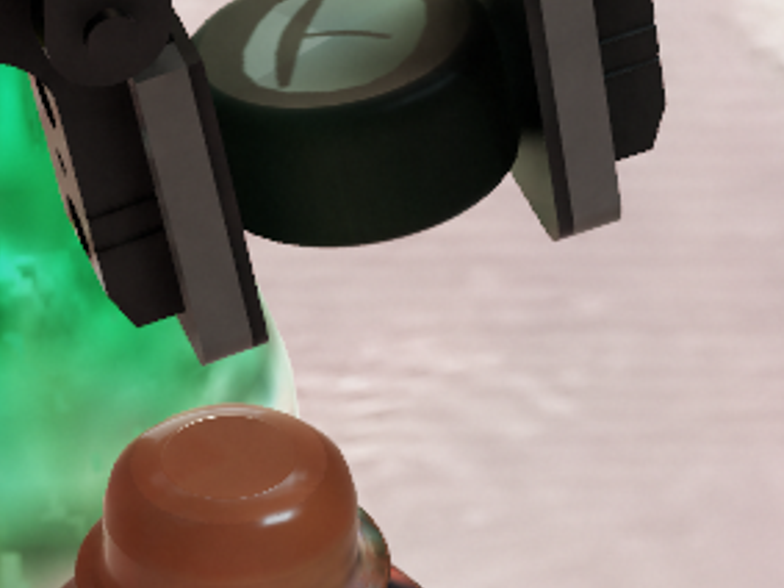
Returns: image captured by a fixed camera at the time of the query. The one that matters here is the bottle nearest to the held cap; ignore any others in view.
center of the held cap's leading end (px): (366, 171)
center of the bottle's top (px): (228, 456)
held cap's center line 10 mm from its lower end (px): (347, 85)
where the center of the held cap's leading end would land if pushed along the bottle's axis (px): (372, 467)
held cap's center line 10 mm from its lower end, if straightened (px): (364, 85)
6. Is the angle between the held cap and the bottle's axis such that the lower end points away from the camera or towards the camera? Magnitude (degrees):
2 degrees towards
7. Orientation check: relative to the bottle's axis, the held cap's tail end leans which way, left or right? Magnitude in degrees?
10 degrees left
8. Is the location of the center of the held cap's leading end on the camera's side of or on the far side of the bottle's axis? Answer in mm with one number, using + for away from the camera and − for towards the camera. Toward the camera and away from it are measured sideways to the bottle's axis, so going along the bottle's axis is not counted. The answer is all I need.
-2.5
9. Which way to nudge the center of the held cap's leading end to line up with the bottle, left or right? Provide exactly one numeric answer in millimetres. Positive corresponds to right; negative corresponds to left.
-14.6
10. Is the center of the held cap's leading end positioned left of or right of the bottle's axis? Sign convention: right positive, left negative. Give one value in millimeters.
+14.6
